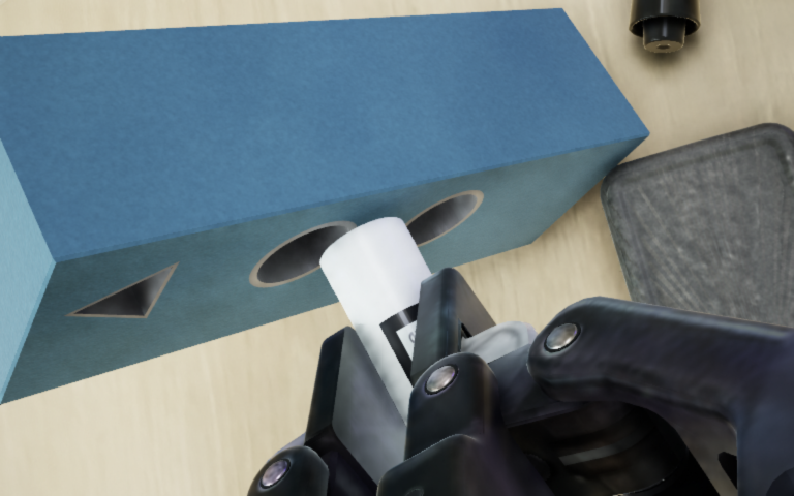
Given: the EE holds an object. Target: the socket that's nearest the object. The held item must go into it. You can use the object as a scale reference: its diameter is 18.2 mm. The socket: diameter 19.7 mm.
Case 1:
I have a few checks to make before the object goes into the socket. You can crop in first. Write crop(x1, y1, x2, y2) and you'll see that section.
crop(170, 50, 520, 400)
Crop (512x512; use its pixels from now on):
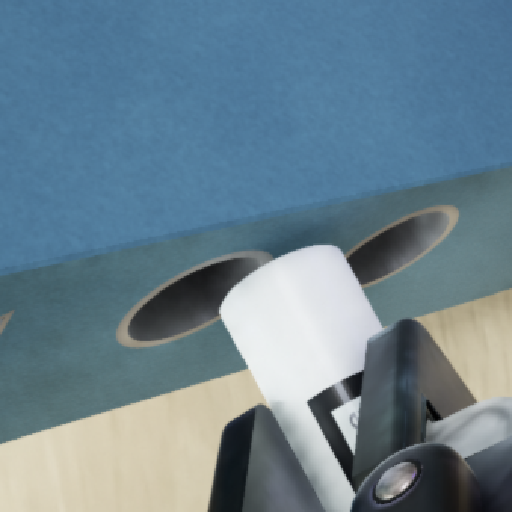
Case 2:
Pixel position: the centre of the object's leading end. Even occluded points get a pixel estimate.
(279, 281)
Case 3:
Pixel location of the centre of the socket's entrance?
(196, 300)
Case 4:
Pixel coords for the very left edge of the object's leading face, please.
(218, 313)
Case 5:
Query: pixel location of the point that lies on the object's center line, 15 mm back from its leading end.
(332, 377)
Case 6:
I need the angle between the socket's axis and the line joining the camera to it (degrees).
70.4°
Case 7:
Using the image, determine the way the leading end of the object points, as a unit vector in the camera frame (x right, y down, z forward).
[-0.46, -0.84, 0.30]
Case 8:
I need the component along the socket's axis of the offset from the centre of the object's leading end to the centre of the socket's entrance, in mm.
2.3 mm
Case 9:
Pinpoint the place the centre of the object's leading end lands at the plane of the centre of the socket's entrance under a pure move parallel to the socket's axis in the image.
(271, 266)
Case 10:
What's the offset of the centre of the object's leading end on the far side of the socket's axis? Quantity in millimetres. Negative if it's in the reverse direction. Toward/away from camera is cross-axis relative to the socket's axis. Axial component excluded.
2.6
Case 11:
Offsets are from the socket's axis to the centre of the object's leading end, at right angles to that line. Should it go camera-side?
Yes.
